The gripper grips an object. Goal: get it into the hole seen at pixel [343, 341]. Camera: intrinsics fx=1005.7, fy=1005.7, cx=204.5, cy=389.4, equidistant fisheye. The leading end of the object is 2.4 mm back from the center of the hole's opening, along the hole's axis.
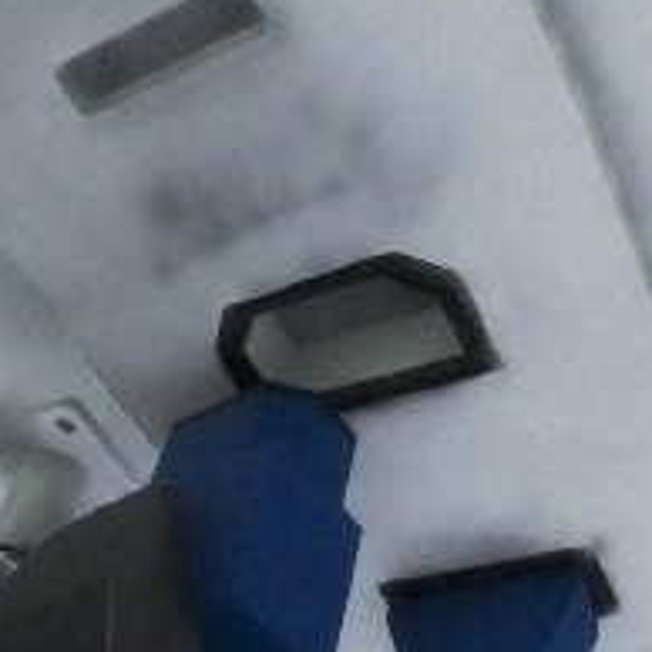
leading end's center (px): (251, 435)
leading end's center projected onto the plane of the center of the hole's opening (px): (257, 416)
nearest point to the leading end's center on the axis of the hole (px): (338, 360)
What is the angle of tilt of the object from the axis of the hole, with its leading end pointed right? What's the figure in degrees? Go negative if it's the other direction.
0
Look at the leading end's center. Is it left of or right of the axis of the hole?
left
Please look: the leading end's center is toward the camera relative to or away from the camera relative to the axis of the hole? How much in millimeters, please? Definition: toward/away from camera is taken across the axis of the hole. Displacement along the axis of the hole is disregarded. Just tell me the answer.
away, 11.6 mm
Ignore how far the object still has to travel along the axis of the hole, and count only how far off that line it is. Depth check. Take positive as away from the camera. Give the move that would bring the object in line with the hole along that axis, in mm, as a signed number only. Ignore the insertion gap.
-11.6
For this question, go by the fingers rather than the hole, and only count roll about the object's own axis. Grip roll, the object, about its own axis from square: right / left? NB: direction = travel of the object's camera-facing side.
left
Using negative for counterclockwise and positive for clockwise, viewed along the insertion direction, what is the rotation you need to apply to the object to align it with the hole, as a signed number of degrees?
+8°
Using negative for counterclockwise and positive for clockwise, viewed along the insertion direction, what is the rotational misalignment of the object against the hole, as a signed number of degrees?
-8°
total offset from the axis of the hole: 12.8 mm
